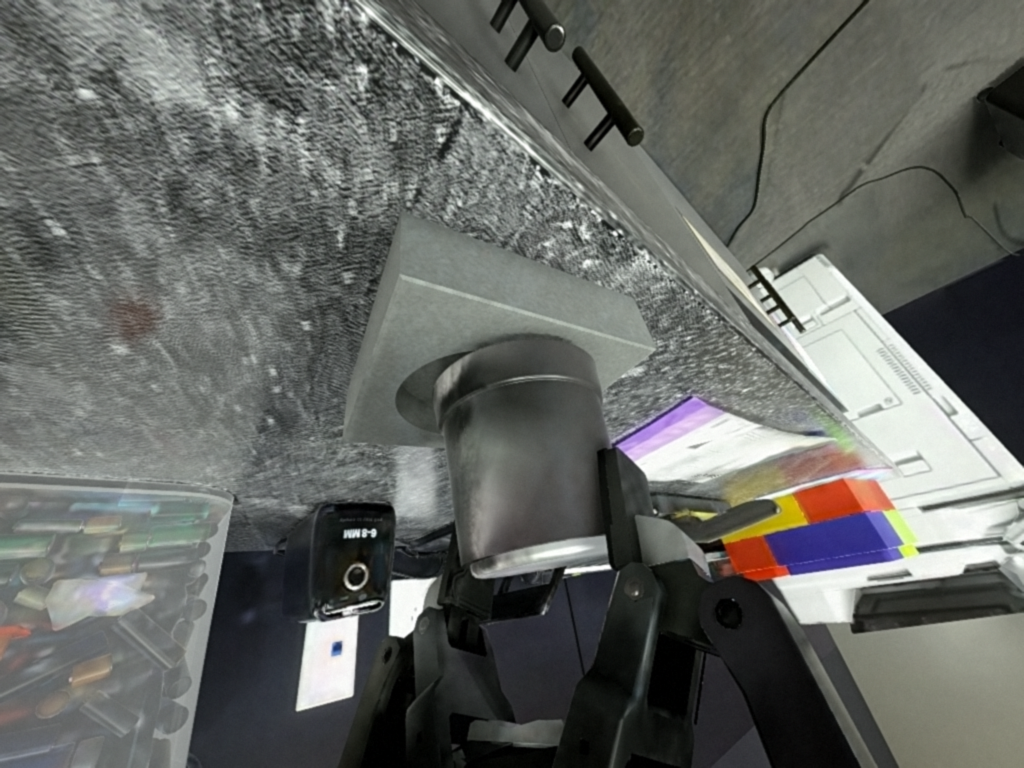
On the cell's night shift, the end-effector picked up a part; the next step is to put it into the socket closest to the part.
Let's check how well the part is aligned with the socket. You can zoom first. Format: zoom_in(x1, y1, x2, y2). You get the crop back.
zoom_in(270, 200, 700, 630)
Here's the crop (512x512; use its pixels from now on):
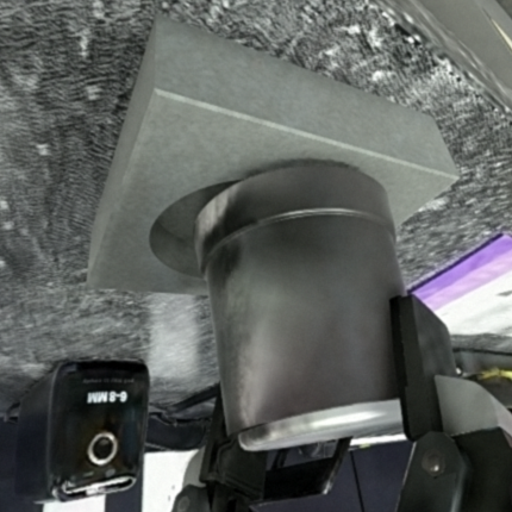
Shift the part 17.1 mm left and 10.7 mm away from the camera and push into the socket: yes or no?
Yes. It's already straight, so go ahead.
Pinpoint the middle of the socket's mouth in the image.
(250, 238)
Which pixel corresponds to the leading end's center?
(292, 226)
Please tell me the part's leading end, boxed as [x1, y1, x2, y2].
[193, 163, 389, 269]
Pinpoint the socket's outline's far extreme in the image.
(259, 278)
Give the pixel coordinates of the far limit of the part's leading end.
(294, 266)
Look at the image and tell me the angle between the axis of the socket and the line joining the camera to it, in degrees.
60.2 deg
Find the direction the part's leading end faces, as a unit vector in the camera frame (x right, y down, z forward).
[-0.15, -0.85, 0.51]
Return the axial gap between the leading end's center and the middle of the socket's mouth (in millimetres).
3.3 mm
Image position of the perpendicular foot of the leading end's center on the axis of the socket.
(251, 246)
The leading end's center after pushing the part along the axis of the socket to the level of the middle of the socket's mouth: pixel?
(291, 218)
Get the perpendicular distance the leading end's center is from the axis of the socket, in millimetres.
20.2 mm
